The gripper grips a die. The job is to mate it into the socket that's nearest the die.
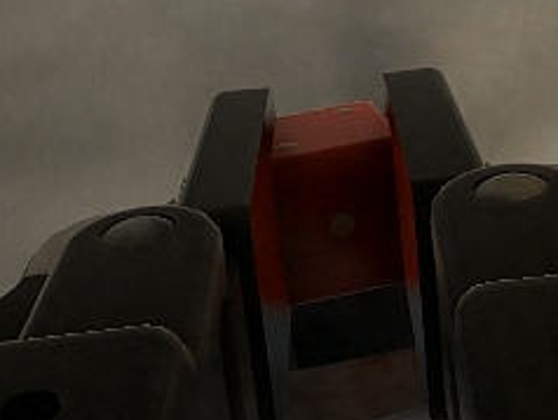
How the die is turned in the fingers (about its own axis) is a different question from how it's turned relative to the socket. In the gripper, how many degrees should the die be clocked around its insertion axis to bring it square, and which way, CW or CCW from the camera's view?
12° CW
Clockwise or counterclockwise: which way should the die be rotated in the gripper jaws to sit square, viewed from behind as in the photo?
Clockwise
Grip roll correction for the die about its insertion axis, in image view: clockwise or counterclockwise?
clockwise
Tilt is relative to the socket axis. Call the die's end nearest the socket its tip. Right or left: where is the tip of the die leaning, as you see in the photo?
left
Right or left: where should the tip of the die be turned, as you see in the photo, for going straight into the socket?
right
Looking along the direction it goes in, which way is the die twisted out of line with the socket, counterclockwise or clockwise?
It's twisted 15° counterclockwise out of line.
